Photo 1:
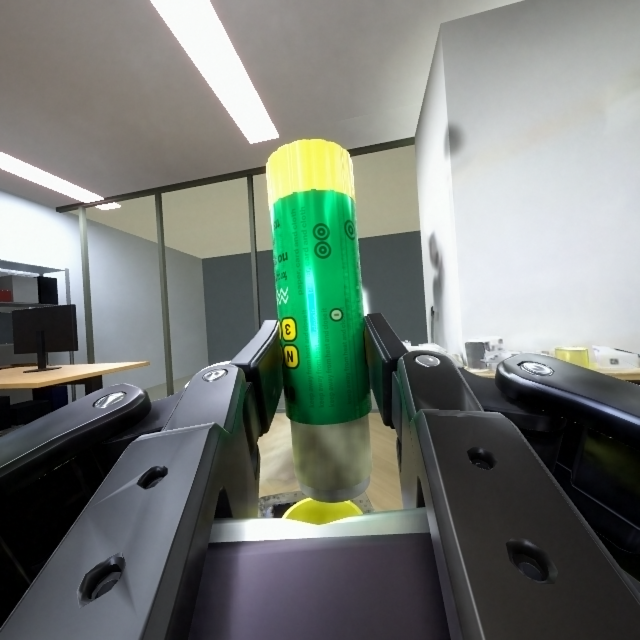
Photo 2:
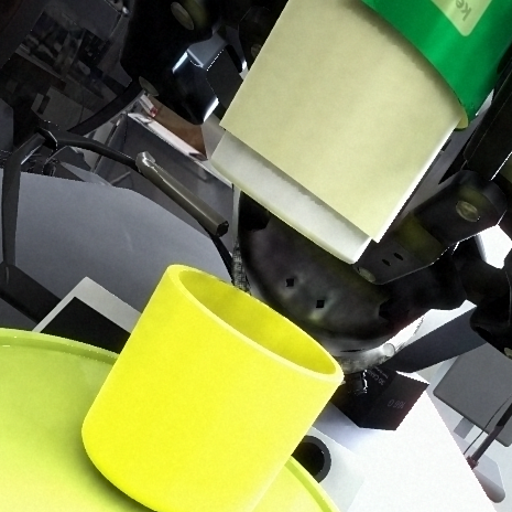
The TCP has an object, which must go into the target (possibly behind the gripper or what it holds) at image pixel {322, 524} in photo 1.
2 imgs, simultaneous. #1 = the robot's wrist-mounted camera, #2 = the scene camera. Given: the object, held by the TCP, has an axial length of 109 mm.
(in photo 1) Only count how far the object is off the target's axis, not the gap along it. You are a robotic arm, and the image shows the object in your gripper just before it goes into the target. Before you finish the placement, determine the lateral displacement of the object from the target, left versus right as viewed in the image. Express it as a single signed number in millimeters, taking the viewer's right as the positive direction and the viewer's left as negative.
+5.3 mm
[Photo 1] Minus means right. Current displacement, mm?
-5.3 mm
